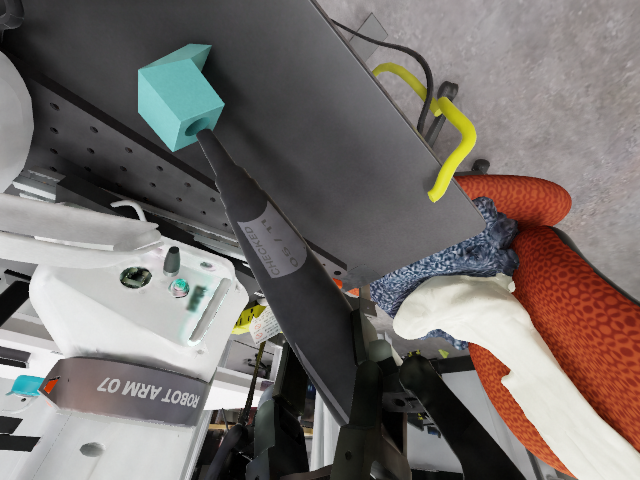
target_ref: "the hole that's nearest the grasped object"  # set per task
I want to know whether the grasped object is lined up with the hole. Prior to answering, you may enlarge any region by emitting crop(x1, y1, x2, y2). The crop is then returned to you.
crop(180, 100, 290, 210)
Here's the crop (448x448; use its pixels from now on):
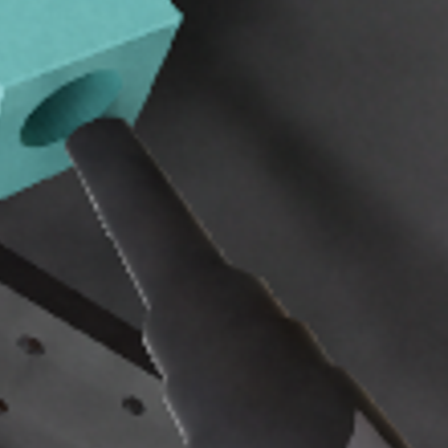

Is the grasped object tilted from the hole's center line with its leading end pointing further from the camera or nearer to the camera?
Further

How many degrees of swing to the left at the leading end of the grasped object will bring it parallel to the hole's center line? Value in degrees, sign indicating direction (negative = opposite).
8

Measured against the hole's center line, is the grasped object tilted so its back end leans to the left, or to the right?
Left

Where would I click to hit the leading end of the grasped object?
x=98, y=137

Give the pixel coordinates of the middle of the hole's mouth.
x=71, y=109

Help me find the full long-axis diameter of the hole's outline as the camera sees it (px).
121 px

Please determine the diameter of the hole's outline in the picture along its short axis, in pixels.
47 px

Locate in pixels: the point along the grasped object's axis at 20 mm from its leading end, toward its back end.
x=170, y=255

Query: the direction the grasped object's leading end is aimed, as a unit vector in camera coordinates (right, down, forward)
[-0.51, -0.86, -0.06]

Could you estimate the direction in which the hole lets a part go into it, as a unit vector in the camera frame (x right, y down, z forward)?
[-0.58, -0.77, -0.26]

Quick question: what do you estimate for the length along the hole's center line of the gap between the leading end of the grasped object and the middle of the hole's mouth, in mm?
5 mm

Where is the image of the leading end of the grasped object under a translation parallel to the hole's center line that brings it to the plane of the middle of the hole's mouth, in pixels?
x=75, y=109
